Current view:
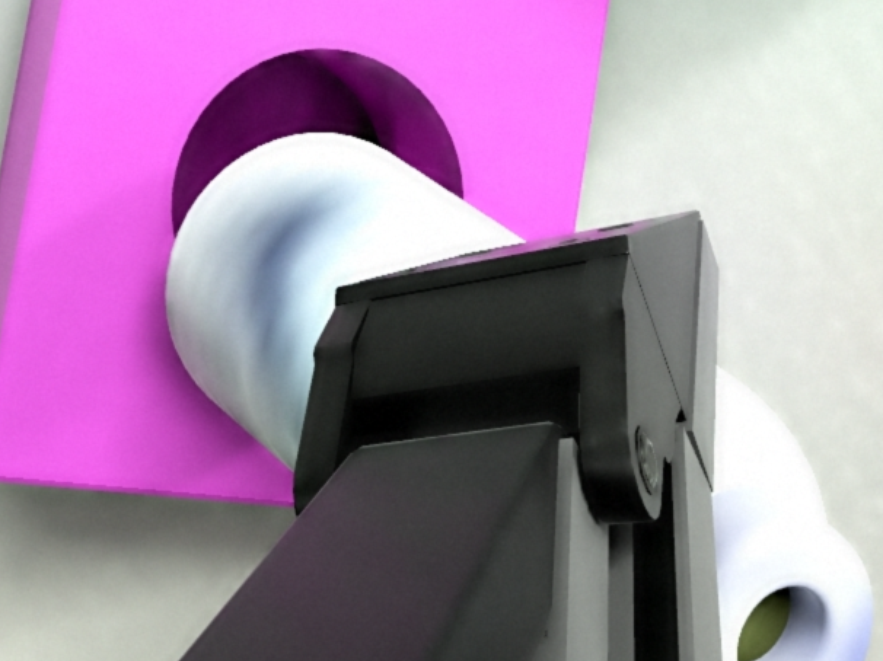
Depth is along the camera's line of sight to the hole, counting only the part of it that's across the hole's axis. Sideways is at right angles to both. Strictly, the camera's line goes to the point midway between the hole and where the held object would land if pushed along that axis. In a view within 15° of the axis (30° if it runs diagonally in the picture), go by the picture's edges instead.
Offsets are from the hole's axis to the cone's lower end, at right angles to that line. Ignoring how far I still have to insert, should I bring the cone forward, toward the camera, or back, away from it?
I should bring it back.
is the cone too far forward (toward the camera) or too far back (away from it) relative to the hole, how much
too far forward, 1.6 mm
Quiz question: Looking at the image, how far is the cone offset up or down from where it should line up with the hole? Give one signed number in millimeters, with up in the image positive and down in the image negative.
-12.5 mm
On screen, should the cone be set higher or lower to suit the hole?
higher
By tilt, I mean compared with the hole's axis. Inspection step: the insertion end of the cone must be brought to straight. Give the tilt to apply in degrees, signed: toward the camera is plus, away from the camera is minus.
-5.9°
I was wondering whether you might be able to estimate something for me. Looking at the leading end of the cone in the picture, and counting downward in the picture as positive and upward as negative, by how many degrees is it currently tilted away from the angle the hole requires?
-5.2°
